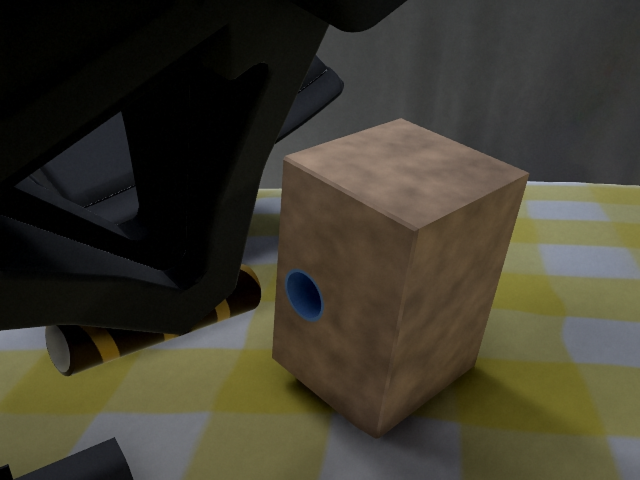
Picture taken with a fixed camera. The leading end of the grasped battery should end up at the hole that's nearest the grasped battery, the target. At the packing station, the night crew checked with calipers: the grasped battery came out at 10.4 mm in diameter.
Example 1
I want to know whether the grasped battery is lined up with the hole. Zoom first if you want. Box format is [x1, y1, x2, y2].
[180, 150, 360, 330]
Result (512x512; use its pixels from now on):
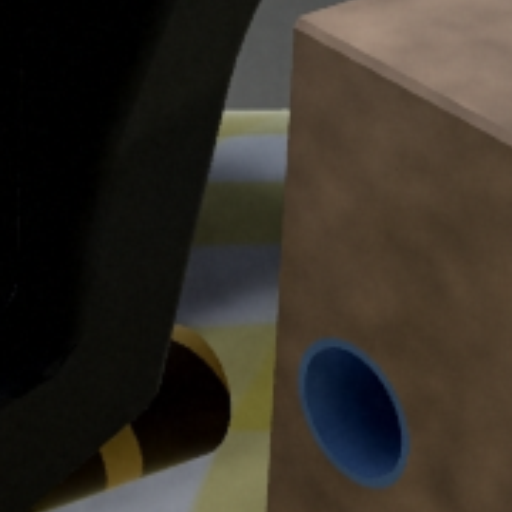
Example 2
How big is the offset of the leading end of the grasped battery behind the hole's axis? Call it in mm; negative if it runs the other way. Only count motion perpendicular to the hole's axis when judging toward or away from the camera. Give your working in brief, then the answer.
Leading end at (200, 385), hole at (352, 413)
Gap along the axis ≈ 14.3 mm
Pushed straight in, it lands at (336, 321)
Its miss has a component of 26.2 px toward the viewer
Scale that way ≈ 6.99 px/mm
Offset = 26.2 / 6.99 = 3.7 mm
So: -3.7
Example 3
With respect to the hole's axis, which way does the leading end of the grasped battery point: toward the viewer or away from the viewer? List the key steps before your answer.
Leading end at (200, 385)
10 mm back along its center line: (98, 418)
If it were straight, that would be at (95, 435)
The difference has a component of 9.0 px toward the viewer
At about 6.43 px/mm, that's 9.0 / 6.43 = 1.4 mm
Its rear end leans asin(1.4 / 10) = 8° that way, so its leading end points away from the viewer
So: Away
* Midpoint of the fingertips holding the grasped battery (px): (22, 400)
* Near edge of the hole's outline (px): (390, 396)
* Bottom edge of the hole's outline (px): (383, 477)
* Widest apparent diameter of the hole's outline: 141 px
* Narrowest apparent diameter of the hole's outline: 81 px
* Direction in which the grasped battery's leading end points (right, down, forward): [0.67, -0.19, 0.72]
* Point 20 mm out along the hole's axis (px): (162, 511)
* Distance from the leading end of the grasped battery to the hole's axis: 8.3 mm
